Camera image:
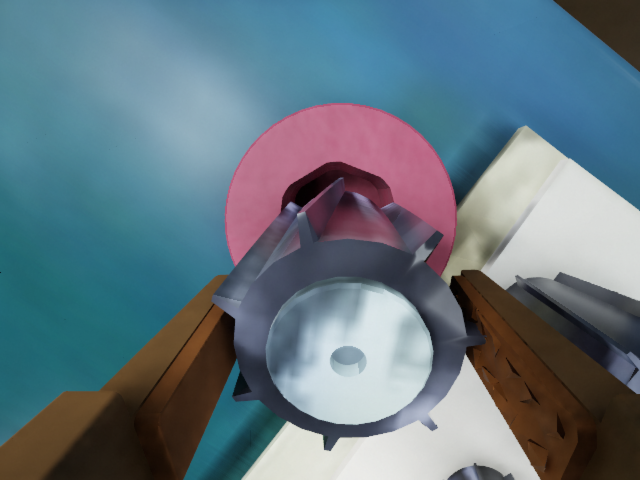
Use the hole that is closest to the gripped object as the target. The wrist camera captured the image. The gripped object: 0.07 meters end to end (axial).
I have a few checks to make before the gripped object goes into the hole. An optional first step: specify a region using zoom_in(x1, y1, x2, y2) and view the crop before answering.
zoom_in(130, 20, 490, 380)
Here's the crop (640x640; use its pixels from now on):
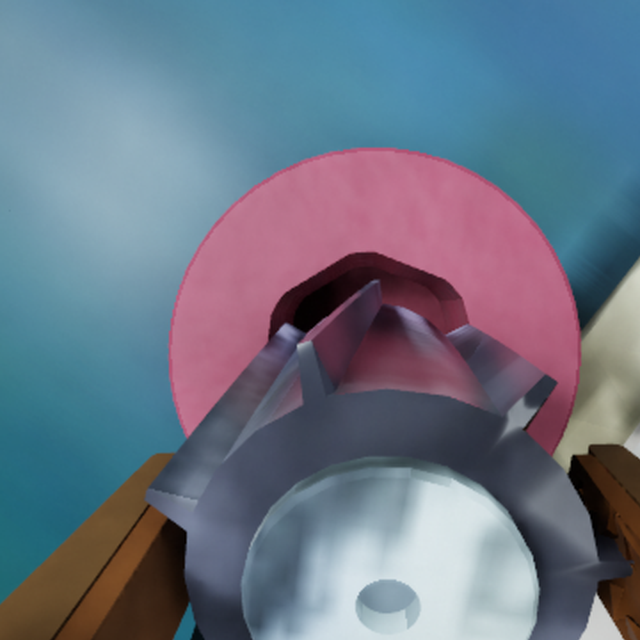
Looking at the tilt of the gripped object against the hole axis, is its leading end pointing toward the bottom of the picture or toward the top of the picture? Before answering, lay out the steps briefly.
Leading end at (374, 392)
50 mm back along its center line: (380, 500)
If it were straight, that would be at (379, 456)
The difference has a component of 45.3 px toward the bottom of the picture
At about 7.49 px/mm, that's 45.3 / 7.49 = 6.0 mm
Its rear end leans asin(6.0 / 50) = 7° that way, so its leading end points toward the top of the picture
=> up
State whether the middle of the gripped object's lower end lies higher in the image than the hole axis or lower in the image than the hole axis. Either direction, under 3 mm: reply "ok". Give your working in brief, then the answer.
Leading end at (374, 392), hole at (369, 366)
Gap along the axis ≈ 2.5 mm
Pushed straight in, it lands at (373, 390)
Its miss has a component of 24.1 px toward the bottom of the picture
Scale that way ≈ 4.33 px/mm
Offset = 24.1 / 4.33 = 5.6 mm
=> lower
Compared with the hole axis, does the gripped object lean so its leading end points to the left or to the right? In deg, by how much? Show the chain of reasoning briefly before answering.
Leading end at (374, 392)
50 mm back along its center line: (380, 500)
If it were straight, that would be at (379, 456)
The difference has a component of 2.4 px to the right
At about 7.84 px/mm, that's 2.4 / 7.84 = 0.3 mm
Its rear end leans asin(0.3 / 50) = 0° that way
=> 0°
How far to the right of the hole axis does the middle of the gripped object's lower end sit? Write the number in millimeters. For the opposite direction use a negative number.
1.0
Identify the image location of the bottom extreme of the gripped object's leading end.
(372, 473)
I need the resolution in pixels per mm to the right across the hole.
4.4
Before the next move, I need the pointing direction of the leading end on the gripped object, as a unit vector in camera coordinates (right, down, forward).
[0.05, -0.28, 0.96]
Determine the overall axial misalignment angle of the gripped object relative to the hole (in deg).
7°
